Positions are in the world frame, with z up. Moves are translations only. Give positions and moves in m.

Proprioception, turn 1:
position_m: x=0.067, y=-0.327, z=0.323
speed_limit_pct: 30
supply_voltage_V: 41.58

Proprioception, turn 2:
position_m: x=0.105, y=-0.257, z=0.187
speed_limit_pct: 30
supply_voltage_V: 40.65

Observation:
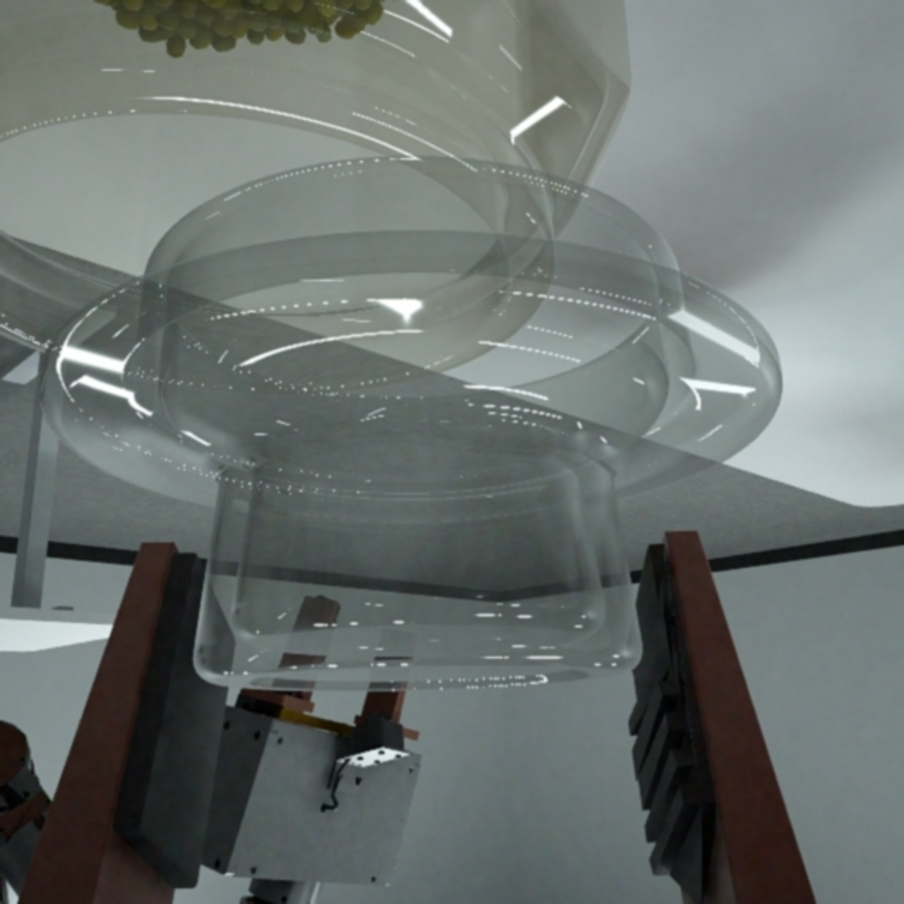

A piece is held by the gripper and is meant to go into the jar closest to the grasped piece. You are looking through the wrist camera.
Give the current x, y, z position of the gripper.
x=0.105, y=-0.257, z=0.187
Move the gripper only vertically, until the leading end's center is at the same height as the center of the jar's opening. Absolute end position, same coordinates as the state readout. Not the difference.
x=0.105, y=-0.257, z=0.182
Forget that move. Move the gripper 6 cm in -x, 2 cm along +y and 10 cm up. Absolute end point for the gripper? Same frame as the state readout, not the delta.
x=0.045, y=-0.237, z=0.287
